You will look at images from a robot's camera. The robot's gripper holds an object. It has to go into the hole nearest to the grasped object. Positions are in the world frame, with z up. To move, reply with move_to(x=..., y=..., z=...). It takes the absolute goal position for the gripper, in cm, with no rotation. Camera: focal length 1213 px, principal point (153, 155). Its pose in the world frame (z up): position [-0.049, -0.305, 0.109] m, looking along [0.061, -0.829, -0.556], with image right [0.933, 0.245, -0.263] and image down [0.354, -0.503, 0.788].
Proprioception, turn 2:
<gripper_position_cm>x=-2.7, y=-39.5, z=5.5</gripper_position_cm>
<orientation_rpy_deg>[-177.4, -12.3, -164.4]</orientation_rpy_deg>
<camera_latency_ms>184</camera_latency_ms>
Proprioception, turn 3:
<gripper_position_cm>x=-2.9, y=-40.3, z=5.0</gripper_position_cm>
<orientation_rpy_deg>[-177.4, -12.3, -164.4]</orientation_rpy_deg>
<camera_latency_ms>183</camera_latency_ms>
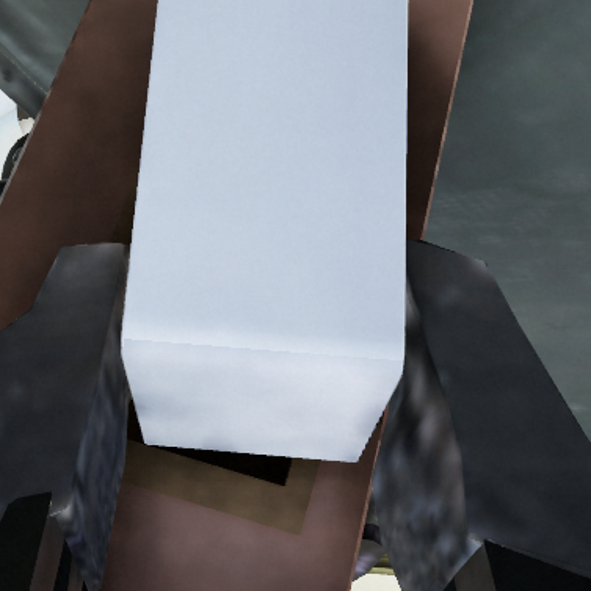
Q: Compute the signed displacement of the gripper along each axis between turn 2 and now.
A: x=-0.2, y=-0.8, z=-0.5
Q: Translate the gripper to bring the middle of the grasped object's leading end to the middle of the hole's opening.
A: move_to(x=-3.1, y=-41.0, z=4.9)
